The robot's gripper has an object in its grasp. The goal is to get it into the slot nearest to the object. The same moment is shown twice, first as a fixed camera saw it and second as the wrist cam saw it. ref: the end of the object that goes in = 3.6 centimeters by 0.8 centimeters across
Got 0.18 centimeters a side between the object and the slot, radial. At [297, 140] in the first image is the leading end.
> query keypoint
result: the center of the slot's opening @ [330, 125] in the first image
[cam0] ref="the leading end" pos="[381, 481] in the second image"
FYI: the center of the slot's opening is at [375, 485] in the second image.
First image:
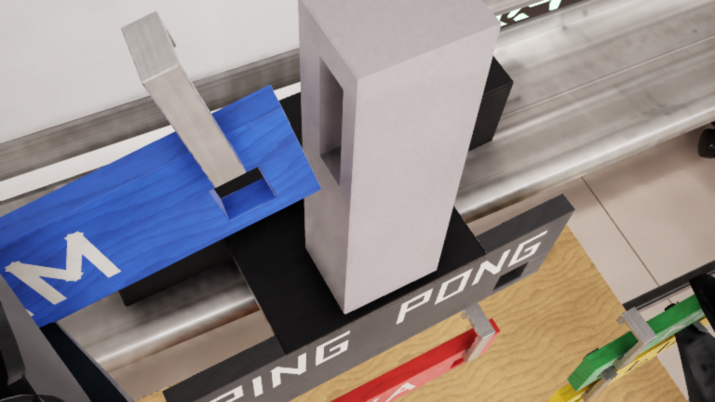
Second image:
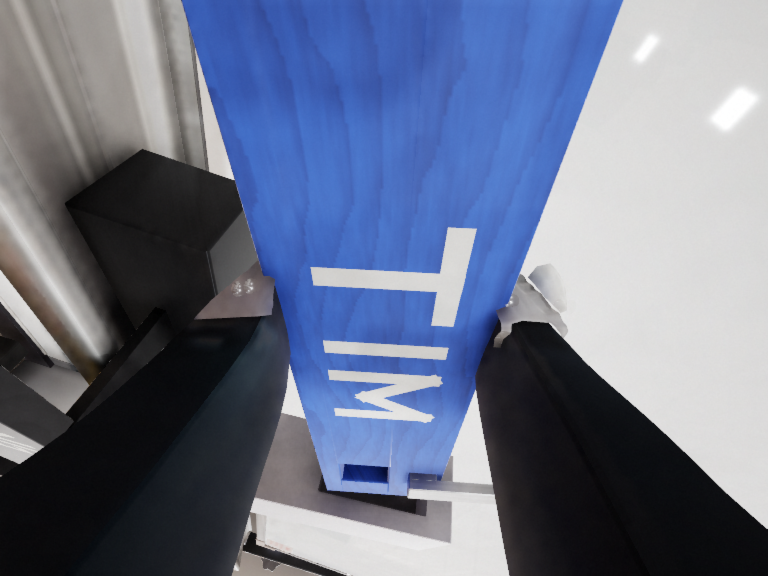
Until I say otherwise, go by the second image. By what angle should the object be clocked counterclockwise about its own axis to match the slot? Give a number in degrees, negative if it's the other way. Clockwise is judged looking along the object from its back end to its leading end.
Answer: -5

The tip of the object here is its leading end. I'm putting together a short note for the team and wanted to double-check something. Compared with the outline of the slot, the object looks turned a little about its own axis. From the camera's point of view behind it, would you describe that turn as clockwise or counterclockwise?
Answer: Counterclockwise

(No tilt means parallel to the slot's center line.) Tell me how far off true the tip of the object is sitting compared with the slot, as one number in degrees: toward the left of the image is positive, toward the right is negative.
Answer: -13°

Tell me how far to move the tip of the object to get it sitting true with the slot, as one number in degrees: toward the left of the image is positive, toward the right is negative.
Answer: 13°

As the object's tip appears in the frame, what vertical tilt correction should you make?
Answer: Tip tilted up

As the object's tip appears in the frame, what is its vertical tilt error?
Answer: Tip tilted down
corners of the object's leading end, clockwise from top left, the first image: [269, 83], [281, 107], [322, 189], [310, 167]
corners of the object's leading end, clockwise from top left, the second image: [330, 465], [433, 472], [434, 498], [326, 490]
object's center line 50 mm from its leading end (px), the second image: [383, 411]
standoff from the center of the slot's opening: 9.2 mm
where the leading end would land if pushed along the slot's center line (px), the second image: [375, 486]
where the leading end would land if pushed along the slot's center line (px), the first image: [330, 126]

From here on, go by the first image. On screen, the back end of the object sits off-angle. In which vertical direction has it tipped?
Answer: Down
